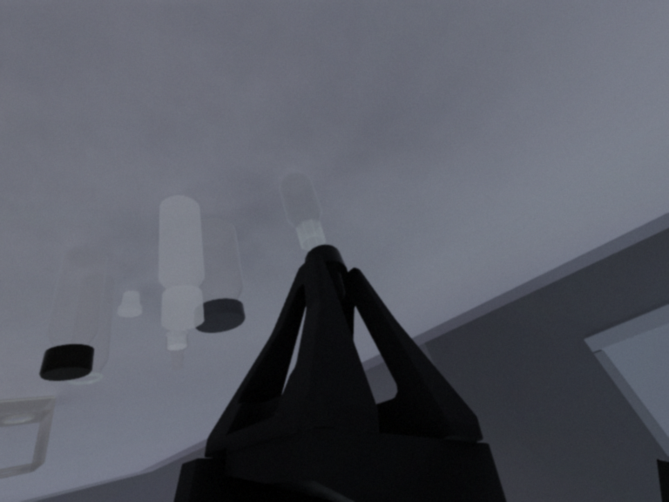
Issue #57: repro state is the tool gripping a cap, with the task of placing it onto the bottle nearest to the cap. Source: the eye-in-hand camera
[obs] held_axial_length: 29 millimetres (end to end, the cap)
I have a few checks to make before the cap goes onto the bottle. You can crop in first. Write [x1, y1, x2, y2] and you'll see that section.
[270, 200, 370, 300]
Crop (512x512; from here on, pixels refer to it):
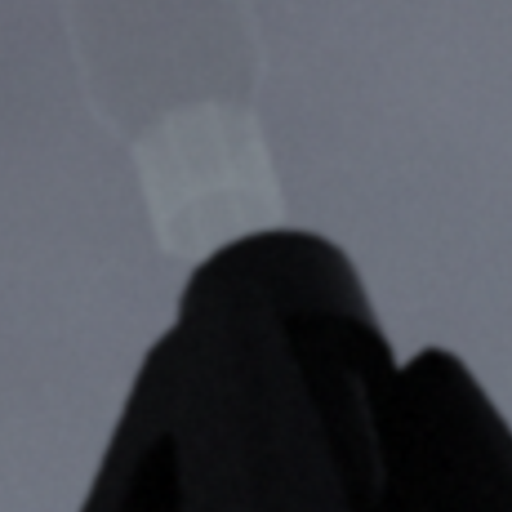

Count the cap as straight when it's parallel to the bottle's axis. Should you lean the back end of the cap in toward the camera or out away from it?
away

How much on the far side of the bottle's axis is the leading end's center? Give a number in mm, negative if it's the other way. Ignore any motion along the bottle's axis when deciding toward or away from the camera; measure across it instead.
-0.2

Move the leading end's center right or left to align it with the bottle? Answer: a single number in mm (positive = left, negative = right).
2.3

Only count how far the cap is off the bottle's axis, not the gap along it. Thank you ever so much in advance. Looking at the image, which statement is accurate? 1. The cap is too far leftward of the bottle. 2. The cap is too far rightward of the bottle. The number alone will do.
2

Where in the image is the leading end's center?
[270, 306]

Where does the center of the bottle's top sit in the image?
[219, 222]

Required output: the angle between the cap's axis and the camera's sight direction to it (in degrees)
39°

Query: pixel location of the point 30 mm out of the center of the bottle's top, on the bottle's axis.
[299, 482]

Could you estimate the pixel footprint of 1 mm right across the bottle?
9.9

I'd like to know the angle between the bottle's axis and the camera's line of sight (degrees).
56°

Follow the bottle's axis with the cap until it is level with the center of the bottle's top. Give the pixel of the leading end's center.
[241, 214]

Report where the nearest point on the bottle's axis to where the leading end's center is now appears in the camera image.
[248, 314]

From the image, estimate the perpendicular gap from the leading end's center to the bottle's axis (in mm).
2.3 mm
